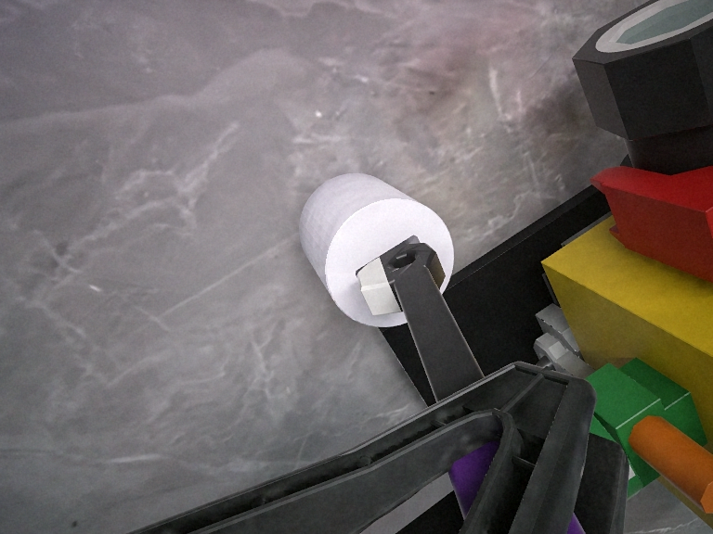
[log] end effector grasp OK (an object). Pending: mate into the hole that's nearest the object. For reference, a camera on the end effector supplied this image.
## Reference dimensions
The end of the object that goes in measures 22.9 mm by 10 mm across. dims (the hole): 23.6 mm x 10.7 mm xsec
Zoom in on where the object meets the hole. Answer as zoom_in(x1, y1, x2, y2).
zoom_in(250, 90, 550, 390)
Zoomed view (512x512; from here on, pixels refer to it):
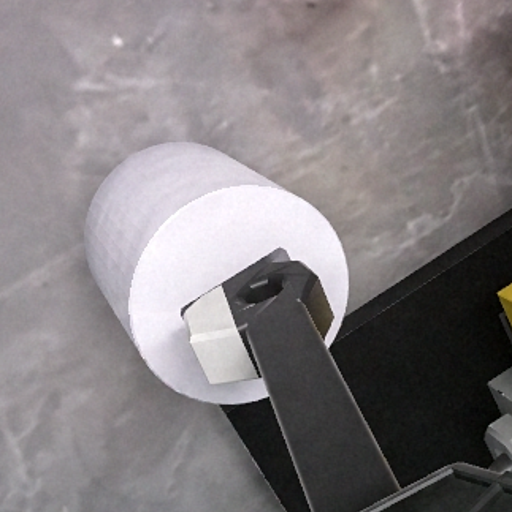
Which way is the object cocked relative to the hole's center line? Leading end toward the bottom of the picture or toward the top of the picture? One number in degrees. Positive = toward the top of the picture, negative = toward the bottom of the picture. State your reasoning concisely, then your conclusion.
Leading end at (251, 296)
50 mm back along its center line: (316, 456)
If it were straight, that would be at (380, 418)
The difference has a component of 33.5 px toward the bottom of the picture
At about 7.15 px/mm, that's 33.5 / 7.15 = 4.7 mm
Its back end leans asin(4.7 / 50) = 5° that way, so its leading end points toward the top of the picture
=> 5
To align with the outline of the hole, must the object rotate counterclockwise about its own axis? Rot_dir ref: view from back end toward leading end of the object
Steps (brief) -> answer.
Across its leading end, its midline runs from (213, 313) to (289, 280)
Matched to the hole, that would run from (214, 315) to (287, 277)
So it's rolled about 5° clockwise
=> Yes
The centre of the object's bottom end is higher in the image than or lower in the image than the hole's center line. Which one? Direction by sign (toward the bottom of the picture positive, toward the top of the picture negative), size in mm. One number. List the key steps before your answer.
Leading end at (251, 296), hole at (243, 299)
Gap along the axis ≈ 16.8 mm
Pushed straight in, it lands at (222, 269)
Its miss has a component of 32.2 px toward the top of the picture
Scale that way ≈ 5.02 px/mm
Offset = 32.2 / 5.02 = 6.4 mm
=> -6.4
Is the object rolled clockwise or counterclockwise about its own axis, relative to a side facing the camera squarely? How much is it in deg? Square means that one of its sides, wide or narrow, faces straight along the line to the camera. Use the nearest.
Counterclockwise, 1°
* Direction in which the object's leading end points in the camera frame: [-0.10, -0.41, 0.91]
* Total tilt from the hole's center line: 11°
